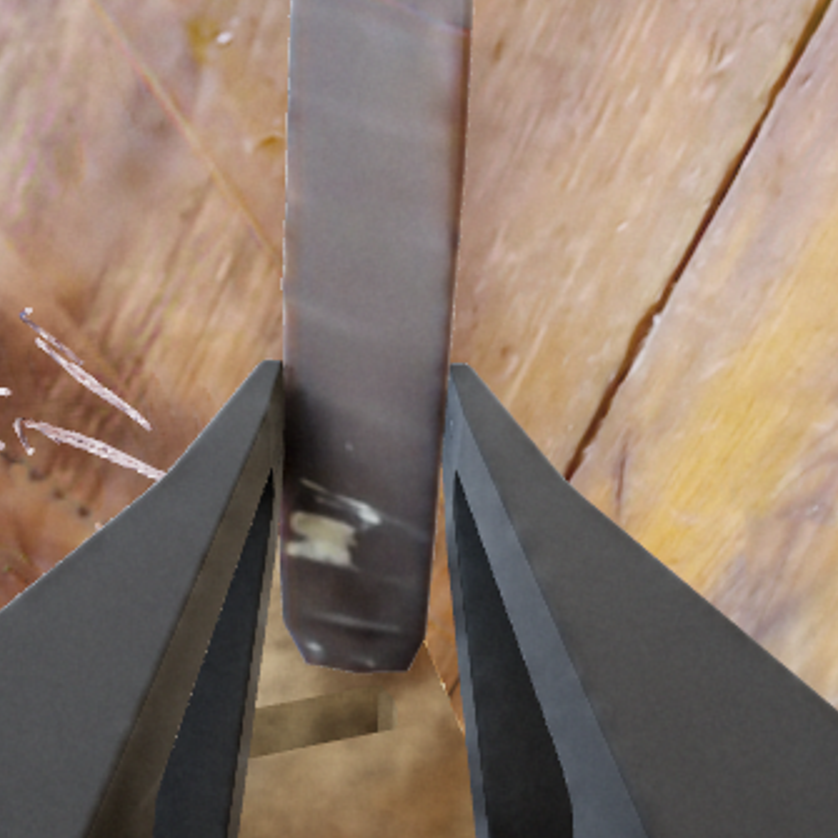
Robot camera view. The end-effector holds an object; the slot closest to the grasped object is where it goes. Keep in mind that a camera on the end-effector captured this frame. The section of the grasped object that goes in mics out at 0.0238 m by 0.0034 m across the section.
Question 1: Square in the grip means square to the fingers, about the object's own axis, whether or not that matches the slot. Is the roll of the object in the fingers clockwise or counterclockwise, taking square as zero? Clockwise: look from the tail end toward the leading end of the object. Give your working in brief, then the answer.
Across its leading end, its midline runs from (302,659) to (395,674)
Square in the fingers, that would run from (301,665) to (395,668)
So it's rolled about 10° clockwise
=> Clockwise

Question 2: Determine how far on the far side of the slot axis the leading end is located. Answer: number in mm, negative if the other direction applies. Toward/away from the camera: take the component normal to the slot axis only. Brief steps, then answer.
Leading end at (348,667), slot at (305,721)
Gap along the axis ≈ 3.0 mm
Pushed straight in, it lands at (348,682)
Its miss has a component of 40.1 px away from the camera
Scale that way ≈ 5.59 px/mm
Offset = 40.1 / 5.59 = 7.2 mm
=> 7.2

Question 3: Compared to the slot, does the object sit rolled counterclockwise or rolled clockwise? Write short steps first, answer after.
Across its leading end, its midline runs from (302,659) to (395,674)
Matched to the slot, that would run from (301,675) to (394,658)
So it's rolled about 24° clockwise
=> Clockwise

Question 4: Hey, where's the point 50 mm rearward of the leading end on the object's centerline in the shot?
(360,379)

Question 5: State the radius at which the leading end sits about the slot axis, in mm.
9.7 mm
